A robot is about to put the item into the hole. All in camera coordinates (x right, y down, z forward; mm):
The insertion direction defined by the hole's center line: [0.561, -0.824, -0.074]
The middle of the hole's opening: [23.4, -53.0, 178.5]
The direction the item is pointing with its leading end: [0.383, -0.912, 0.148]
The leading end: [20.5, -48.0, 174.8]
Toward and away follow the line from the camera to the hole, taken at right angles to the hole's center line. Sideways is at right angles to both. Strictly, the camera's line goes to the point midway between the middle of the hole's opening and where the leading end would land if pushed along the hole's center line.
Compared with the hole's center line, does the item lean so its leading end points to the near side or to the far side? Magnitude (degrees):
14° to the far side
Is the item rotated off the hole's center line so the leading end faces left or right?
Left
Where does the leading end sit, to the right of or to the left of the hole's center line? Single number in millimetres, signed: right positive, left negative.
0.2
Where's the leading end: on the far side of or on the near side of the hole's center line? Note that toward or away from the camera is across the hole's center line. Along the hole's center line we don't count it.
Near side
